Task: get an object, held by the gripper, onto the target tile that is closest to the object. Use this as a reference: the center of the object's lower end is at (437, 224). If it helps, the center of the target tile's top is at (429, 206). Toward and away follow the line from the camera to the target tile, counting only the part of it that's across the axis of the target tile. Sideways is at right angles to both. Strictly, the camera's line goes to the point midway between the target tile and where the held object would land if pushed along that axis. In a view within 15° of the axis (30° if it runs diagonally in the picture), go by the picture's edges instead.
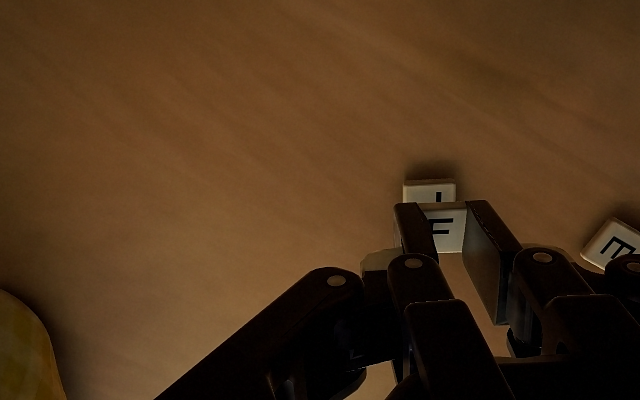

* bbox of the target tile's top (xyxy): [403, 180, 457, 231]
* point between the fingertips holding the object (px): (438, 229)
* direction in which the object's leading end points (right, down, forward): [-0.01, -0.61, 0.80]
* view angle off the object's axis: 41.5 deg
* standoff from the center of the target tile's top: 2.41 cm
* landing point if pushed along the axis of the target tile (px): (424, 196)
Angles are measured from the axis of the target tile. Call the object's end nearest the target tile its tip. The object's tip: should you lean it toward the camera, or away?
away
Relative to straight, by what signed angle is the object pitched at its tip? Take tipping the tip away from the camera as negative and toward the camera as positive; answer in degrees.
+14.3°
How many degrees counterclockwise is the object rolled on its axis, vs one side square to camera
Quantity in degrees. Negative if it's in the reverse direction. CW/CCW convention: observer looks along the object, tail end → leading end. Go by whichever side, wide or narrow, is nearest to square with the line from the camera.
-16.9
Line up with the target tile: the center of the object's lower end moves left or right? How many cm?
right, 0.01 cm
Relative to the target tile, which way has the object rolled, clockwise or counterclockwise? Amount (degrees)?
clockwise, 1.0 deg
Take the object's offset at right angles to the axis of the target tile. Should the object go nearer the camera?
No
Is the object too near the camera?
Yes
